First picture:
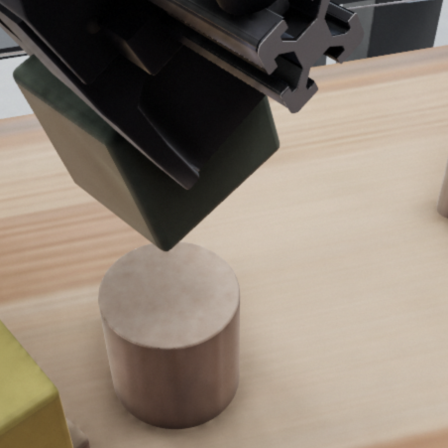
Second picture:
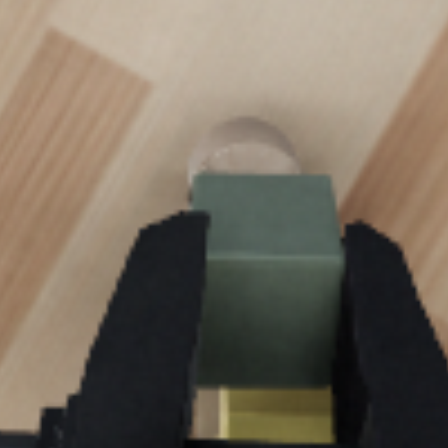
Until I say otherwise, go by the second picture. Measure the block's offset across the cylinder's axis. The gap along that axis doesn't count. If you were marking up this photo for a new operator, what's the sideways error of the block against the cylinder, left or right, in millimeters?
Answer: Right, 1.0 mm

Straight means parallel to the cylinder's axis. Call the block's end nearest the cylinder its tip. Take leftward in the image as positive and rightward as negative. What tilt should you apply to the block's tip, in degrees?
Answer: 6°

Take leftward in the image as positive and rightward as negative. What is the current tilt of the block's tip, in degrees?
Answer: -6°

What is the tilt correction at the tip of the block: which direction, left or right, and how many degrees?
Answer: Left, 6°

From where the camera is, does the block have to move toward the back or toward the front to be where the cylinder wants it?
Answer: back

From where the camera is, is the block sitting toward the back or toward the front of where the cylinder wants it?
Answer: front

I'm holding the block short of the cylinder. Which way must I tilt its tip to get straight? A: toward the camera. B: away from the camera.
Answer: B

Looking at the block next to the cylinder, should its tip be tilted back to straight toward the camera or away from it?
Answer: Its tip should be tilted back away from the camera.
